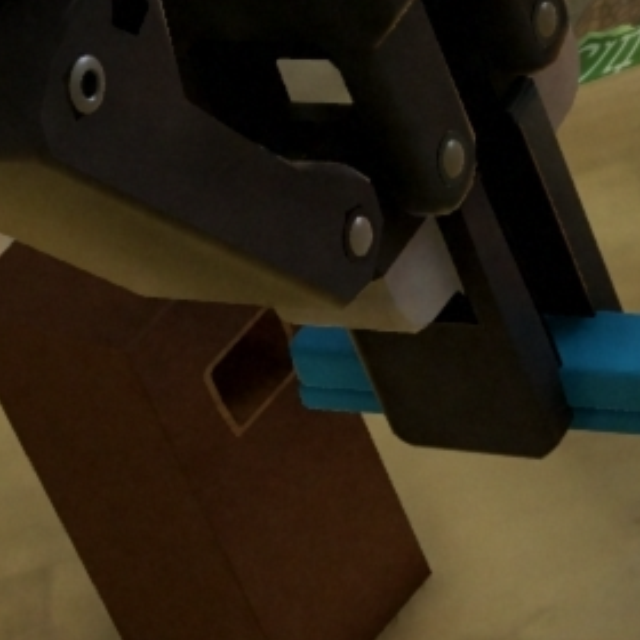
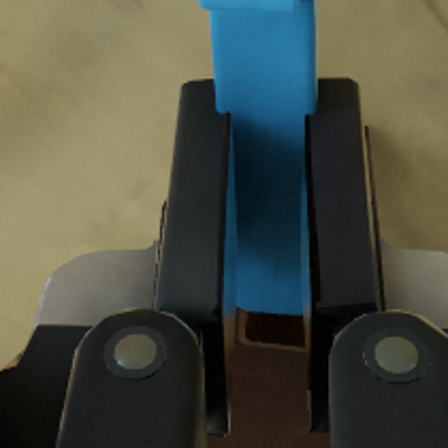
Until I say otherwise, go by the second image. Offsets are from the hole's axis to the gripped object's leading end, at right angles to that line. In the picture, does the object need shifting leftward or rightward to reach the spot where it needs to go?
It needs shifting rightward.
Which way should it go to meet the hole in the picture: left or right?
Right
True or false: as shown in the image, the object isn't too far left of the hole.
False
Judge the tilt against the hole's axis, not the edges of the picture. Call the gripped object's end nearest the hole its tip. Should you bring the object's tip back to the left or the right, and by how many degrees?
The left, 11°
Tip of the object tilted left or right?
Right
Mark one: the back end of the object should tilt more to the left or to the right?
right
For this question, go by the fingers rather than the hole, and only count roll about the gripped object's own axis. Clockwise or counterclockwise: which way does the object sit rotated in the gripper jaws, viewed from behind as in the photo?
Clockwise
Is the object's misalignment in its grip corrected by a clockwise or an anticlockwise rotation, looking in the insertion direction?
Anticlockwise
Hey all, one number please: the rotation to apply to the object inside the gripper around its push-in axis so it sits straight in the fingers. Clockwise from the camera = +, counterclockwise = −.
-5°
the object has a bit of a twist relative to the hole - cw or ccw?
cw
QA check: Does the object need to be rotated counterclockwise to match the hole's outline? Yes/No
Yes
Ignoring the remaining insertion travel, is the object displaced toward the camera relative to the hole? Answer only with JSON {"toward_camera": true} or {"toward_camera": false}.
{"toward_camera": true}
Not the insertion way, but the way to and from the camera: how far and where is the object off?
2 mm too close to the camera
